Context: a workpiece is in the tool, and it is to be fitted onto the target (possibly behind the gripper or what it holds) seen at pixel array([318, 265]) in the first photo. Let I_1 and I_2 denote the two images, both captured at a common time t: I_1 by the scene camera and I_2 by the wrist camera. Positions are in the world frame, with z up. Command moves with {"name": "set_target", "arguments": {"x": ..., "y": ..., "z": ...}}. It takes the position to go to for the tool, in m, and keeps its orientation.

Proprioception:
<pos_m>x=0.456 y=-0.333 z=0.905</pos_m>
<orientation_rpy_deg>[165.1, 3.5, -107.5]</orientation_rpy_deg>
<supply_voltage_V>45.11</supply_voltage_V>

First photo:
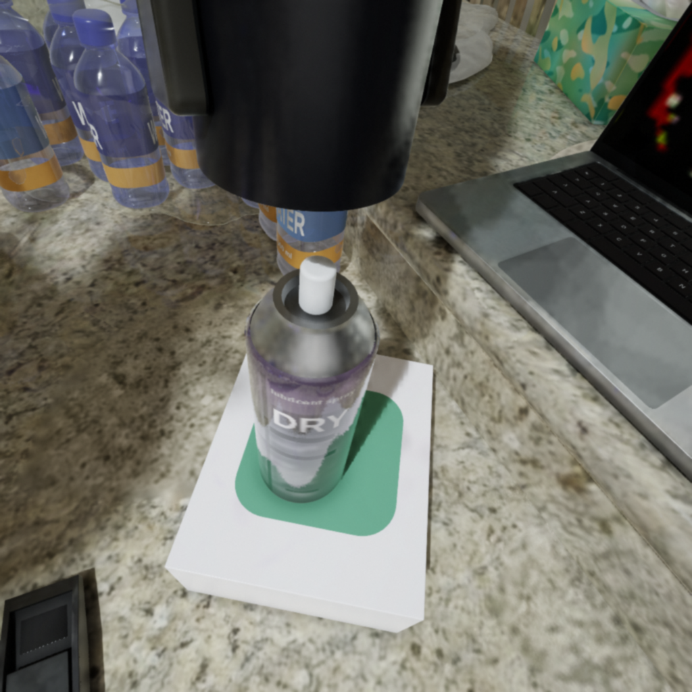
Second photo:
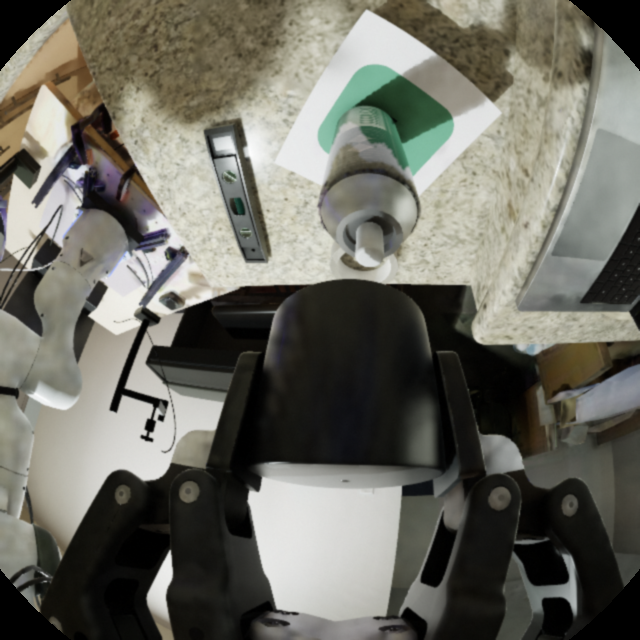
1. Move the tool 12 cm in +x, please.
{"name": "set_target", "arguments": {"x": 0.576, "y": -0.333, "z": 0.905}}
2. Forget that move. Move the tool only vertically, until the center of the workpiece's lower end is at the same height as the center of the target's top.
{"name": "set_target", "arguments": {"x": 0.456, "y": -0.333, "z": 0.868}}
